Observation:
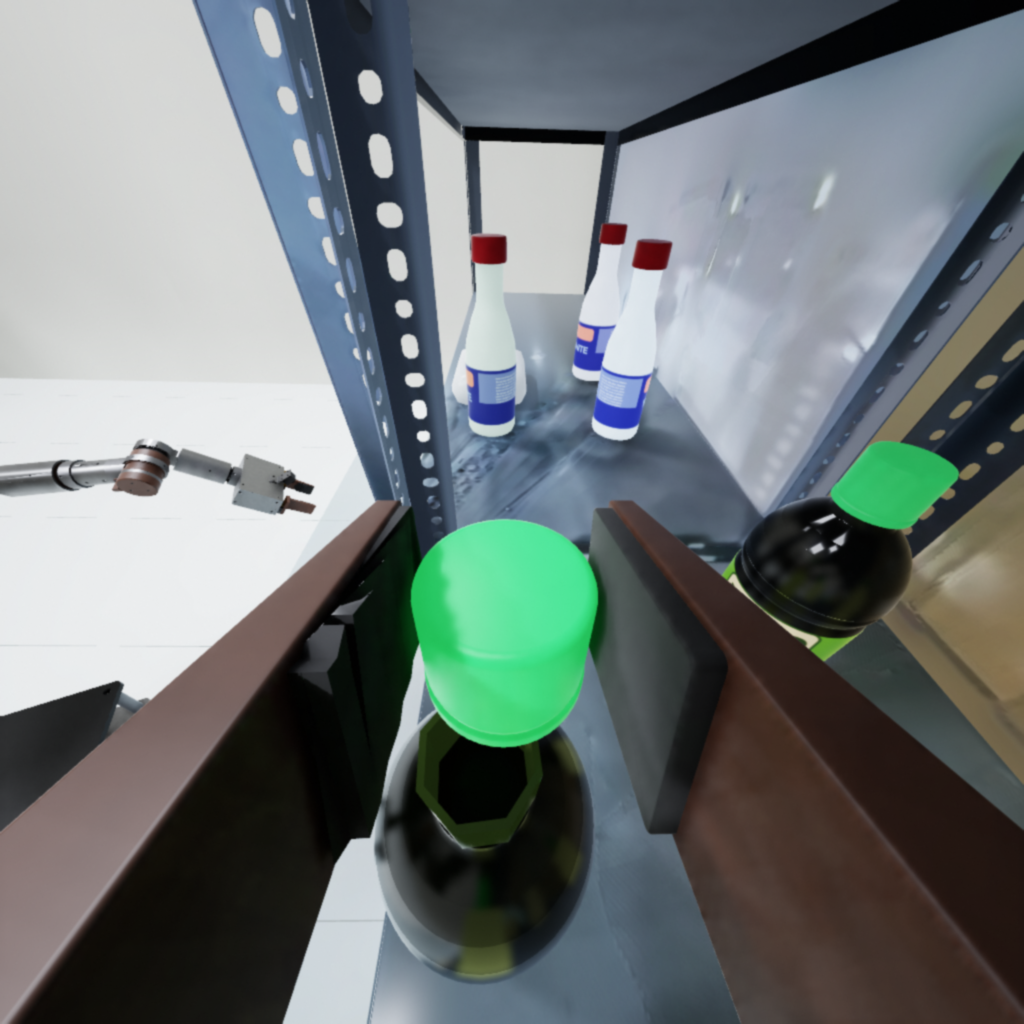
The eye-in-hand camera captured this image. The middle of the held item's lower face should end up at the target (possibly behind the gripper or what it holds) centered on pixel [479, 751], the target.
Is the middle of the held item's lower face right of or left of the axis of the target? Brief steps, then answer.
Bottom at (504,660), target at (479,751)
Gap along the axis ≈ 11.4 mm
Pushed straight on, it lands at (504,684)
Its miss has a component of 27.4 px right
Scale that way ≈ 4.9 px/mm
Offset = 27.4 / 4.9 = 5.6 mm
Final answer: right
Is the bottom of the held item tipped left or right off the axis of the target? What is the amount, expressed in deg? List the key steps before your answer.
Bottom at (504,660)
20 mm back along its center line: (504,596)
If it were straight, that would be at (505,602)
The difference has a component of 0.6 px left
At about 6.23 px/mm, that's 0.6 / 6.23 = 0.1 mm
Its back end leans asin(0.1 / 20) = 0° that way
Final answer: 0°
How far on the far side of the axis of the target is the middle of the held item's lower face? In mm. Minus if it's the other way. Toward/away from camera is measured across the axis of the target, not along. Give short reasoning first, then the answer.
Bottom at (504,660), target at (479,751)
Gap along the axis ≈ 11.4 mm
Pushed straight on, it lands at (504,684)
Its miss has a component of 64.3 px away from the camera
Scale that way ≈ 5.32 px/mm
Offset = 64.3 / 5.32 = 12.1 mm
Final answer: 12.1
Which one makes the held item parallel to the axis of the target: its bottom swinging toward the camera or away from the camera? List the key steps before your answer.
If it were straight, the held item would be seen about 25° from end-on
It's seen about 29° from end-on
Its back end leans 29 - 25 = 4° away from the camera, so its bottom points toward the camera
Final answer: away
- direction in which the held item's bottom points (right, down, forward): [-0.01, 0.78, 0.63]
